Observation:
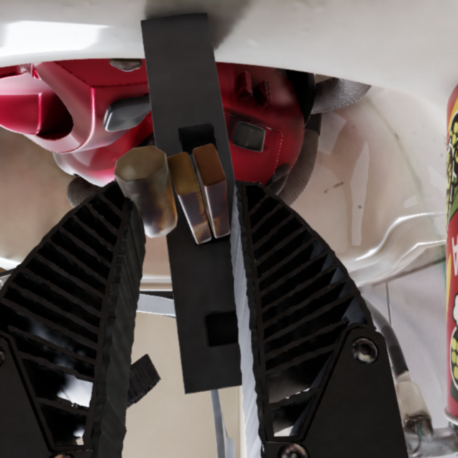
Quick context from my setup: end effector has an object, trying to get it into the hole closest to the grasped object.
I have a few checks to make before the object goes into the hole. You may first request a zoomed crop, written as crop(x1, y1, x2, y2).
crop(160, 160, 260, 260)
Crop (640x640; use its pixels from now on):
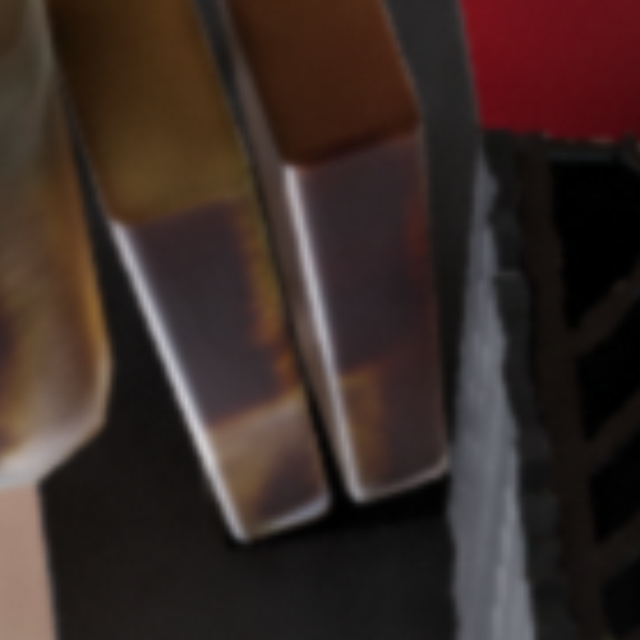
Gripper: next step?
Twist the object 10° clockwise, as seen from its tail end. Then push it straight in.
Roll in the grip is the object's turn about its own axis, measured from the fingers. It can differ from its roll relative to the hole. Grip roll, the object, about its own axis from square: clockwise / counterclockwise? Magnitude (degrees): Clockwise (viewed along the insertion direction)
counterclockwise, 18°
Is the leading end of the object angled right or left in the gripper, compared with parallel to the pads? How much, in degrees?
right, 4°
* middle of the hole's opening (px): (321, 432)
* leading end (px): (315, 426)
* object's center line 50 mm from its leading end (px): (239, 81)
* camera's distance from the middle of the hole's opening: 15.9 cm
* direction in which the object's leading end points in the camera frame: [0.01, 0.25, 0.97]
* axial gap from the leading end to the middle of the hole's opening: 1.6 mm
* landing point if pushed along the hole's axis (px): (317, 434)
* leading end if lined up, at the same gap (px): (319, 424)
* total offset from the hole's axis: 0.3 mm
